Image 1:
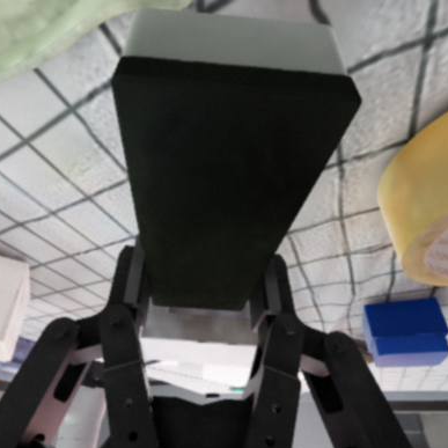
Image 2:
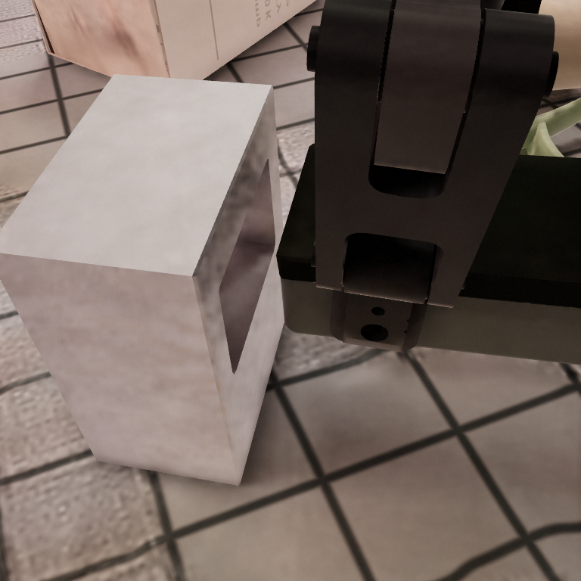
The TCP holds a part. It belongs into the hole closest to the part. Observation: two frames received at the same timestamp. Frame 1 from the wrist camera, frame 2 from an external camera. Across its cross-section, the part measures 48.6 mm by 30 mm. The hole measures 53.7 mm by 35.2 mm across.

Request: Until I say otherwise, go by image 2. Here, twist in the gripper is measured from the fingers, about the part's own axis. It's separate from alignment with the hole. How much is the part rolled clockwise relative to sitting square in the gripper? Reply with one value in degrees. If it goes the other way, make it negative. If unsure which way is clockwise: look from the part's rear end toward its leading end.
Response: 0.4
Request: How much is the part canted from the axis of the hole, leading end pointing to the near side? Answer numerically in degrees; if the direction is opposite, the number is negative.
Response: -1.4
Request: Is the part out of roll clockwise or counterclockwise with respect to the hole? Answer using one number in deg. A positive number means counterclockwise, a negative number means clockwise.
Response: 1.0
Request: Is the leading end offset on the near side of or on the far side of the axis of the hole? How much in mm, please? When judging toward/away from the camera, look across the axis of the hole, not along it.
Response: 3.7 mm to the far side
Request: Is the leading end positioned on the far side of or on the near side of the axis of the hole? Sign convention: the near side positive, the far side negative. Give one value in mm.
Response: -3.7
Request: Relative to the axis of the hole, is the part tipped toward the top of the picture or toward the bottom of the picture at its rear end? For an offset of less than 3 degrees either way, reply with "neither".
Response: neither
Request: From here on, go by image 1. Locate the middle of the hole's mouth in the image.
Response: [213, 288]
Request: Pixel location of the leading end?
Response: [198, 284]
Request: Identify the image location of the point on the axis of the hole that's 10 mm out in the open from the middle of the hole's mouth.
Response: [215, 280]
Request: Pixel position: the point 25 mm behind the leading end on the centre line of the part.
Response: [202, 261]
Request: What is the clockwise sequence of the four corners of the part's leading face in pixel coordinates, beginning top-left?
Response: [158, 259], [239, 264], [241, 312], [152, 306]
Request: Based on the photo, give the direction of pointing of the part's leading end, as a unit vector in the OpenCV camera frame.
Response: [-0.06, 0.47, 0.88]
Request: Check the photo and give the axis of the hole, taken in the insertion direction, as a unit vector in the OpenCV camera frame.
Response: [-0.06, 0.49, 0.87]
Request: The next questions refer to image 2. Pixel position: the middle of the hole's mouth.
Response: [251, 264]
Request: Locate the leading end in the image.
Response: [295, 234]
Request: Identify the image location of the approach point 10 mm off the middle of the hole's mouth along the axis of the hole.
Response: [286, 268]
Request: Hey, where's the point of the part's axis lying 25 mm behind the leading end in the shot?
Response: [384, 242]
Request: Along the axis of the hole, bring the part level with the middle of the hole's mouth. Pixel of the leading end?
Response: [258, 230]
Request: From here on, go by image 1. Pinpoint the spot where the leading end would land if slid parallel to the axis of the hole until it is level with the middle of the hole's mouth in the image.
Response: [196, 293]
